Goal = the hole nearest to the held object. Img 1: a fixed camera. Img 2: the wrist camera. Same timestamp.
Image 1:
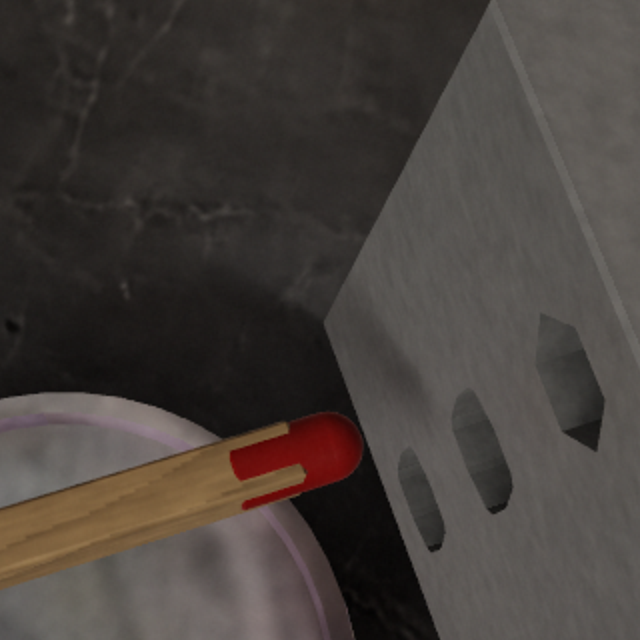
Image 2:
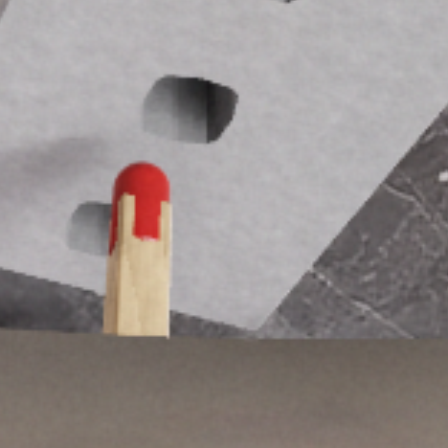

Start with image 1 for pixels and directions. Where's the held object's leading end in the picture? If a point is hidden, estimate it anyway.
(360, 436)
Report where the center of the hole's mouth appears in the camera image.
(480, 451)
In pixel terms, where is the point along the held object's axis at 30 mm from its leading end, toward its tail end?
(75, 525)
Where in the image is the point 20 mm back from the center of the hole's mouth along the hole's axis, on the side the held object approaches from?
(295, 513)
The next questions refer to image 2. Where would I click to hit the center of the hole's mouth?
(188, 110)
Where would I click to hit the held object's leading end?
(142, 168)
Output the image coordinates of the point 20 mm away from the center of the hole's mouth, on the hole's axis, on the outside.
(190, 227)
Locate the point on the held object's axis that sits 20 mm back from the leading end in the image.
(136, 298)
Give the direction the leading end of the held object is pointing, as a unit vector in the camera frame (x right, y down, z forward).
[-0.04, -0.71, 0.71]
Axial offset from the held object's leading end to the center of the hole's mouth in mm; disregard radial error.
10.6 mm
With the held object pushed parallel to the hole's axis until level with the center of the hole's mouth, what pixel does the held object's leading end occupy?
(143, 108)
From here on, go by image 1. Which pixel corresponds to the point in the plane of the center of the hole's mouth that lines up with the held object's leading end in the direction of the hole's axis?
(456, 405)
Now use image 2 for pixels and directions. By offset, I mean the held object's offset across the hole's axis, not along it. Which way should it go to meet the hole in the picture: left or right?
Right
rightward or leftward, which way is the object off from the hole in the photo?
leftward
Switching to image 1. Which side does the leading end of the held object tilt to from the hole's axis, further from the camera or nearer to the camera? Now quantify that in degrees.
Nearer, 1°
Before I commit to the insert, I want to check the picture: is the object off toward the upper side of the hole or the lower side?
It's off toward the upper side in the picture.
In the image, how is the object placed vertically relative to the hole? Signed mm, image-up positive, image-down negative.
+5.2 mm
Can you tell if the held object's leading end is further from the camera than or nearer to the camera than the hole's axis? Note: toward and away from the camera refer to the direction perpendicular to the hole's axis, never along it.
Further
